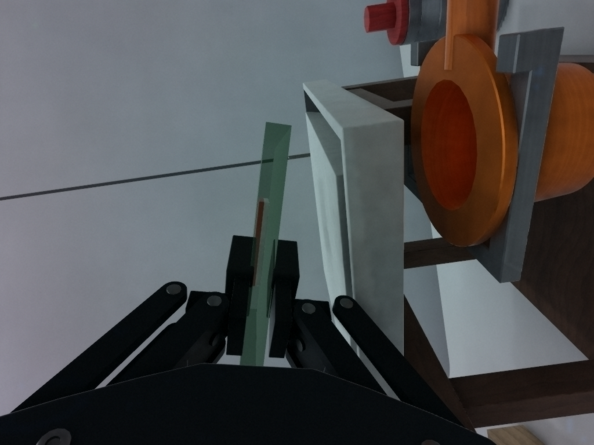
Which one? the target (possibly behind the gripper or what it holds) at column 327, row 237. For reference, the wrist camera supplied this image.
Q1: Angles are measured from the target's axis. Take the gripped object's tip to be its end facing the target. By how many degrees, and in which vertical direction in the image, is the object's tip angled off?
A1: 13° down
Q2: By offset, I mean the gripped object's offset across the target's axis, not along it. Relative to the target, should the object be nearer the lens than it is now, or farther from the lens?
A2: Farther
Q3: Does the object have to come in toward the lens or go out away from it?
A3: out
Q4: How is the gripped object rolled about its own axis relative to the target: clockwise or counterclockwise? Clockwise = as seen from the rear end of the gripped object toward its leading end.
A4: counterclockwise
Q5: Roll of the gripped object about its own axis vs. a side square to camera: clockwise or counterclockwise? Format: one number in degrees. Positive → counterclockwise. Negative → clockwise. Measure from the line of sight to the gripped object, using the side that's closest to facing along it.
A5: -13
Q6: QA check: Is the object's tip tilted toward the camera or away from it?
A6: The tip is tilted 9° away from the camera.
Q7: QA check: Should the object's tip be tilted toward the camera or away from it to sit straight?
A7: The tip should be tilted 9° toward the camera.
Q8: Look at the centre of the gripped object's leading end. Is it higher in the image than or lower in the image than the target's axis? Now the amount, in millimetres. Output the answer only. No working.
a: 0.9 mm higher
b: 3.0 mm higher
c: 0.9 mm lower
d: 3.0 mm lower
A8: d
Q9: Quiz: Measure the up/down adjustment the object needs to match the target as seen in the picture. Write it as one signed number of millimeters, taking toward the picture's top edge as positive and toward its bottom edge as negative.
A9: +3.0 mm
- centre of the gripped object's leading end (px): (267,252)
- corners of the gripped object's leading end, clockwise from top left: (291,125), (254,444), (256,309), (274,148)
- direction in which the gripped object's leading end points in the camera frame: [0.99, 0.11, 0.12]
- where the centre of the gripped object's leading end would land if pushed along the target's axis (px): (332,243)
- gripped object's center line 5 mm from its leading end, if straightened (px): (256,254)
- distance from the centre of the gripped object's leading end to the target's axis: 27.3 mm
